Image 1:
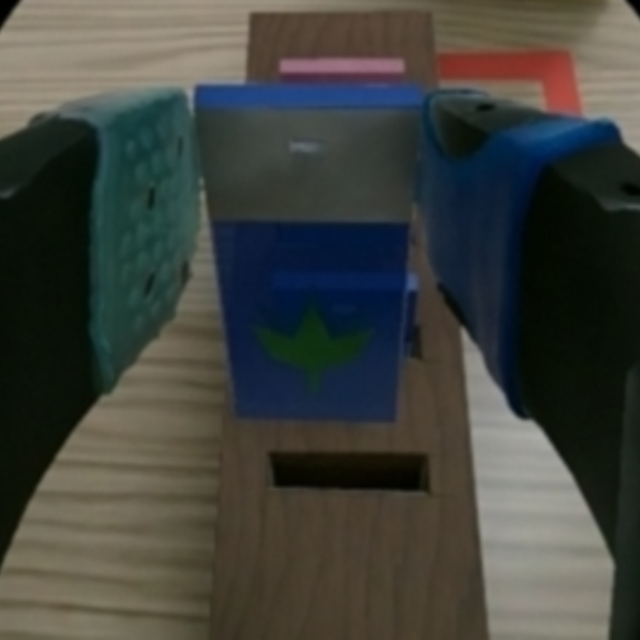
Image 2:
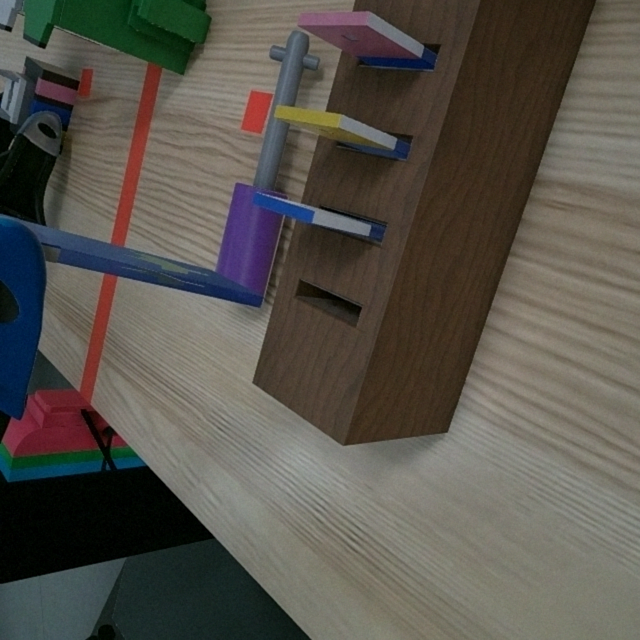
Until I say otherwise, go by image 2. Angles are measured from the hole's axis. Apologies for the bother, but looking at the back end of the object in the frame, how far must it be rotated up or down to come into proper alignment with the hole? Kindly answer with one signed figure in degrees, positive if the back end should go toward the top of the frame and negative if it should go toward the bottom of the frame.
-5.6°

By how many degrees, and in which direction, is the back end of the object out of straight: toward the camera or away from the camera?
1.8°, toward the camera

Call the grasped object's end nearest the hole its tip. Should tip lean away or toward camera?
toward

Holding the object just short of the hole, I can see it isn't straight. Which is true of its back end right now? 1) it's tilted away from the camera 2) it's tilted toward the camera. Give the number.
2

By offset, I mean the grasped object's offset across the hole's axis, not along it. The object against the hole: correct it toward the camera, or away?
toward the camera

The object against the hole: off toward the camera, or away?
away

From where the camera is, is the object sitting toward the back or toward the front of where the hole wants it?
back

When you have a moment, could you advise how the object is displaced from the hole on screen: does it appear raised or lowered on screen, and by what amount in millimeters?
Raised, 1 mm
